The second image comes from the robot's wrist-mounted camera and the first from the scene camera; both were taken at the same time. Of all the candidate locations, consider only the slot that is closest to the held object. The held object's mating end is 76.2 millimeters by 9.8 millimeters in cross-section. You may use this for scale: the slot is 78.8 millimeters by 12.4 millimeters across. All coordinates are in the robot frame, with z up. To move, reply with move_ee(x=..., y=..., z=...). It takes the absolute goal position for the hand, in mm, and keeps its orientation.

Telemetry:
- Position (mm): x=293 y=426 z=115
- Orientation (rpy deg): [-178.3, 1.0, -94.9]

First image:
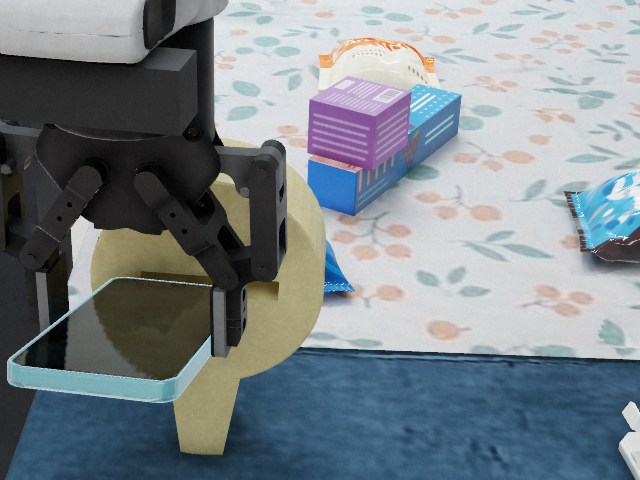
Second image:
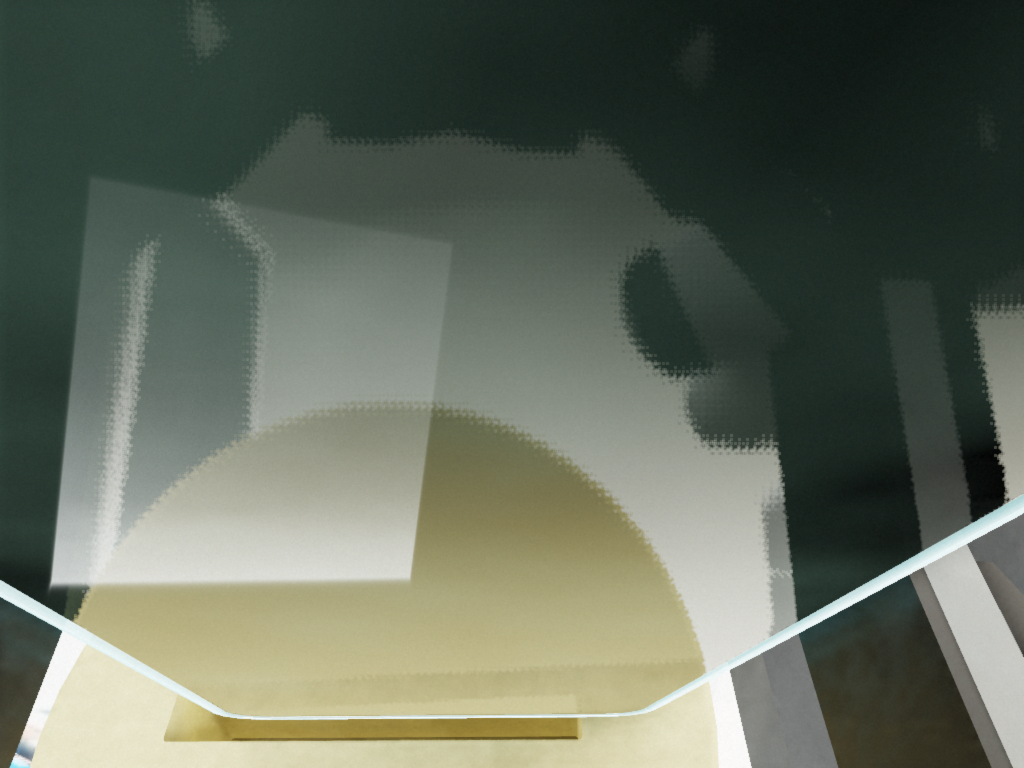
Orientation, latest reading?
[-178.3, 1.0, -94.9]

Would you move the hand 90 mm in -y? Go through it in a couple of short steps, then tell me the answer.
Now at x=293 y=426 z=115
Move by x=0 y=-90 z=0
x: 293 + 0 = 293
y: 426 - 90 = 336
z: 115 + 0 = 115
So: move_ee(x=293, y=336, z=115)
